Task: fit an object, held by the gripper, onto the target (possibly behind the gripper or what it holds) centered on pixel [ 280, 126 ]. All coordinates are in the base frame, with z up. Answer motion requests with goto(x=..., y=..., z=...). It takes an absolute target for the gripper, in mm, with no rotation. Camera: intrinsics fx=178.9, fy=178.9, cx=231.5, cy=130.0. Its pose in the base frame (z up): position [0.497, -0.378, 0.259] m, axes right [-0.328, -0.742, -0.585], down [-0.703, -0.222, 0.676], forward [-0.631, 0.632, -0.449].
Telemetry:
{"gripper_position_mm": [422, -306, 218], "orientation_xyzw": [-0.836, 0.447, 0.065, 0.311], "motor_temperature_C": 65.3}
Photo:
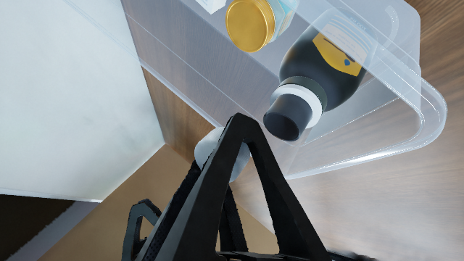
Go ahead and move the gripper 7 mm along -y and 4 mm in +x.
goto(x=426, y=-313, z=218)

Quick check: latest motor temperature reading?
65.3 C
